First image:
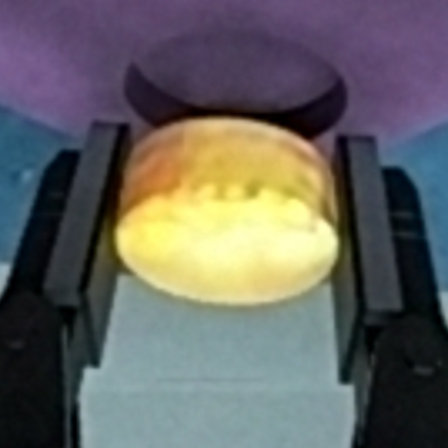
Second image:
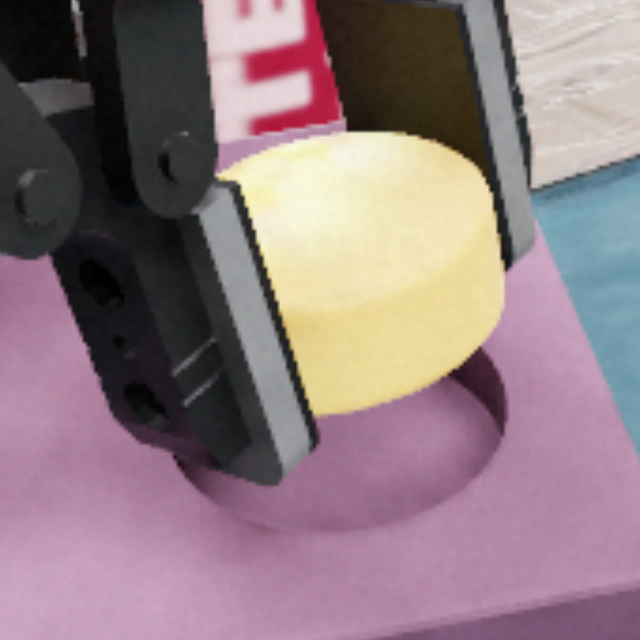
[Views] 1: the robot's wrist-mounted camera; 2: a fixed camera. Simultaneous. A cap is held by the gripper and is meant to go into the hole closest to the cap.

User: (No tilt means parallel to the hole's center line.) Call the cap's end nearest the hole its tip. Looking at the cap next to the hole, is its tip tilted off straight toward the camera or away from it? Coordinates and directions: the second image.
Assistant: Its tip is tilted off toward the camera.
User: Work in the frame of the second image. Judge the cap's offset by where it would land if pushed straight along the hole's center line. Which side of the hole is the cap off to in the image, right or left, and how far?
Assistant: Right, 2.2 mm
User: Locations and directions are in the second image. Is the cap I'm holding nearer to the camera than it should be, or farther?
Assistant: It's nearer than it should be.
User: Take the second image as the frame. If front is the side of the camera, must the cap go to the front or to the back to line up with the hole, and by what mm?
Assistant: To the back, 2.3 mm.
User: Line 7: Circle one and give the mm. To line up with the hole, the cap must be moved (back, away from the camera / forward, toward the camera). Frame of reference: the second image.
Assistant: Back, away from the camera, 2.3 mm
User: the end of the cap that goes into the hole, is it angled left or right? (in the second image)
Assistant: right
